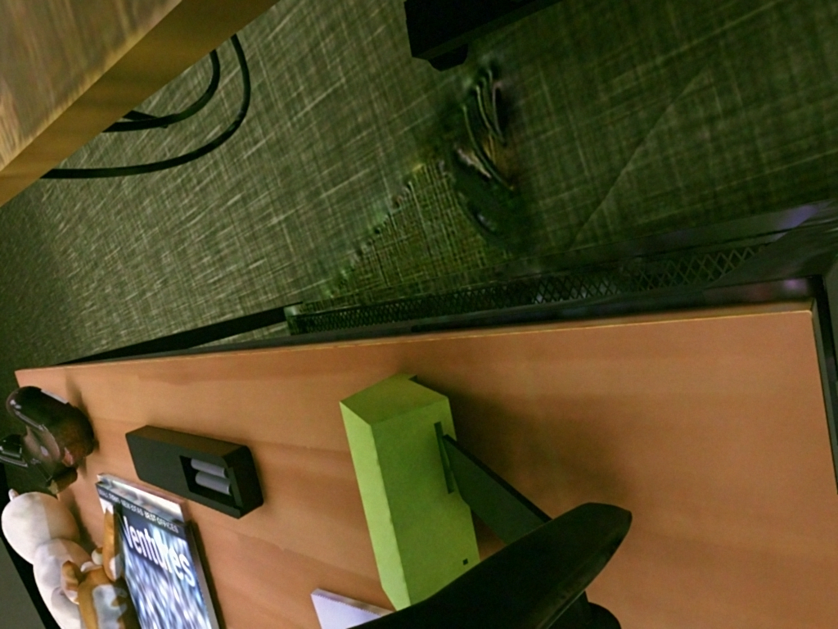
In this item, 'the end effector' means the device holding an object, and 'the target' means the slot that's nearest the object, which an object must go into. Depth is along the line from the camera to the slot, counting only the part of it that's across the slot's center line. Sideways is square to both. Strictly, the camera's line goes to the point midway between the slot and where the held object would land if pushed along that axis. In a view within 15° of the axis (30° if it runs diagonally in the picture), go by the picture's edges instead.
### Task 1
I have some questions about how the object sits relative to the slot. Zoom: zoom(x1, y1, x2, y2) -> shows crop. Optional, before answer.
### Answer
zoom(400, 340, 610, 550)
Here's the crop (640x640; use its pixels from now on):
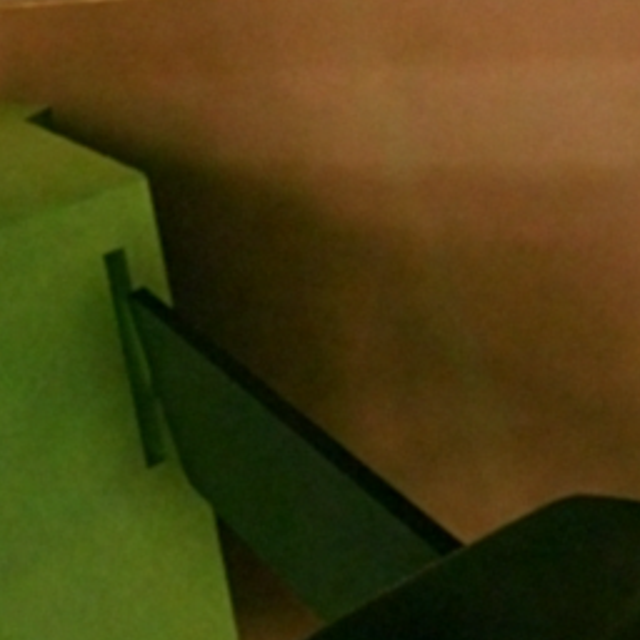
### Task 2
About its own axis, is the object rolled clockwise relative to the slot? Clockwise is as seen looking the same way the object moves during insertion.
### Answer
no
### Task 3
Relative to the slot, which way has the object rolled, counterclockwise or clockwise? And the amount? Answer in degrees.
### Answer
8 degrees counterclockwise
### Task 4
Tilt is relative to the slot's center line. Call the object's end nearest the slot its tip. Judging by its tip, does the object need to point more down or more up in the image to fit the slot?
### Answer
down
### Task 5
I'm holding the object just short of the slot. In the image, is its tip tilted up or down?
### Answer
Up
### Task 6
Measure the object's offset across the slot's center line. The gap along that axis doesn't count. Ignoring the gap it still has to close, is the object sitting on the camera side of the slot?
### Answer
No
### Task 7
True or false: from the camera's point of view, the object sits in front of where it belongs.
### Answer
False
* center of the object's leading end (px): (162, 382)
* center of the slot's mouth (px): (135, 359)
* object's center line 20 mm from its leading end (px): (245, 459)
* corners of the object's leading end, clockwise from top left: (121, 289), (137, 281), (201, 473), (186, 481)
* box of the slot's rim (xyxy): [103, 247, 166, 469]
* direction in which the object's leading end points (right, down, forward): [-0.36, -0.11, 0.93]
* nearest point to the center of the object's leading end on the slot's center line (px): (144, 365)
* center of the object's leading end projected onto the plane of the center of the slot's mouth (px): (153, 376)
